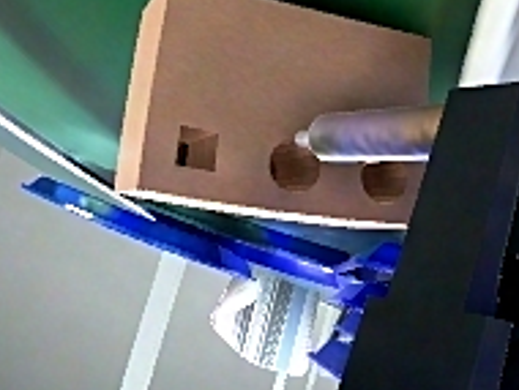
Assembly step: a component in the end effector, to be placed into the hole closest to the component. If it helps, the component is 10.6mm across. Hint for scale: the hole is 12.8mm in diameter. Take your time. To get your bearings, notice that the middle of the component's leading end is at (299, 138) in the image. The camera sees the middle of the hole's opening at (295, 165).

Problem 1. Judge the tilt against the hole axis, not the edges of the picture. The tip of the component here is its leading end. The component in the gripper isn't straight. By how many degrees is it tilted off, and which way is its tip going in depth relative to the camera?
14°, tip toward the camera

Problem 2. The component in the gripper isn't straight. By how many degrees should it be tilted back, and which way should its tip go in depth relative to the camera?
14°, tip away from the camera

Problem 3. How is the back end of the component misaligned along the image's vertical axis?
Tilted down

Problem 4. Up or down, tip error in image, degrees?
Up 7°

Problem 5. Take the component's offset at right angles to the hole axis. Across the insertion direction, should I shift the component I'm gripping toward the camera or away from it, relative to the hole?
I should shift it toward the camera.

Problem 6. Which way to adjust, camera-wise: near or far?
Near.

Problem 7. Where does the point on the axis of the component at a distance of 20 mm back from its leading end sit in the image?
(355, 136)

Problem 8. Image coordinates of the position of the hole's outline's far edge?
(320, 160)

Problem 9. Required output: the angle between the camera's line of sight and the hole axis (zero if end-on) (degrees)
21

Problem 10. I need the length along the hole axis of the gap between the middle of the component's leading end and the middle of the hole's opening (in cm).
0.1

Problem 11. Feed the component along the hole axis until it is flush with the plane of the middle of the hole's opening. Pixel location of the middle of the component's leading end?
(298, 139)

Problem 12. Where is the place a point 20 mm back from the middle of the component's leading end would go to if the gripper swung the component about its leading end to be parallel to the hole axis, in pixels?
(334, 129)
